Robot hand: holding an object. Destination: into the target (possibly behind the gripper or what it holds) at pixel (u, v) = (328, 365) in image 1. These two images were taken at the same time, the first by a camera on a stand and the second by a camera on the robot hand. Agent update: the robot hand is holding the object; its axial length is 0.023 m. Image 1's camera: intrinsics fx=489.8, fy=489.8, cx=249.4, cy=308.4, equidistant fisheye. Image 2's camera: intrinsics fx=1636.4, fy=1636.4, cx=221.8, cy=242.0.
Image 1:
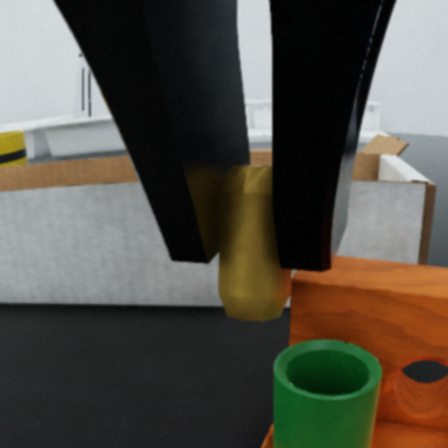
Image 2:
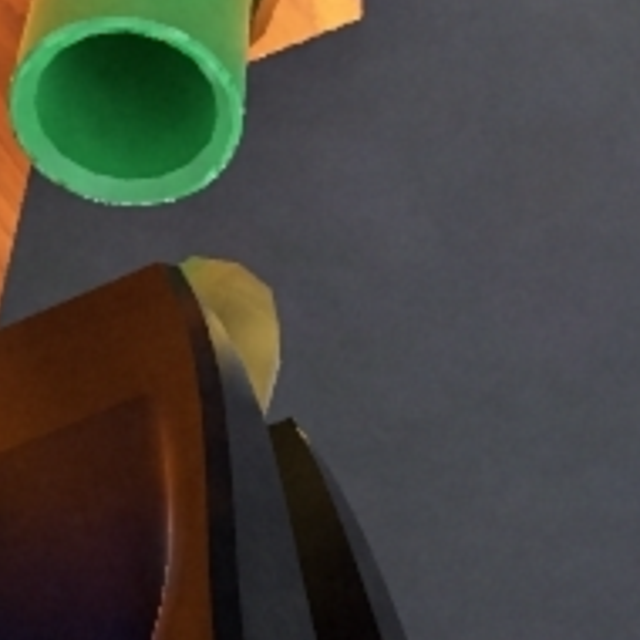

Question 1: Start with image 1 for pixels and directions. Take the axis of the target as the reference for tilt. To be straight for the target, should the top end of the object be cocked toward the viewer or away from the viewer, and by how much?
Toward the viewer, 13°
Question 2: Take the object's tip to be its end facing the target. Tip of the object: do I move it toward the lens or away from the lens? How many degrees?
Away from the lens, 13°
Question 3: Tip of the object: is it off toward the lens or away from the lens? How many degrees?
Toward the lens, 13°
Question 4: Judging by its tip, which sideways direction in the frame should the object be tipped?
Right
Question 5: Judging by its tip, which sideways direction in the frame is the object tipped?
Left
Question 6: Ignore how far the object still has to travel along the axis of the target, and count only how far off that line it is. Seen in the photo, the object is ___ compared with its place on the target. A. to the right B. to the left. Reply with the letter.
B
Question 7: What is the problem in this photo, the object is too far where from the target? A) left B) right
A
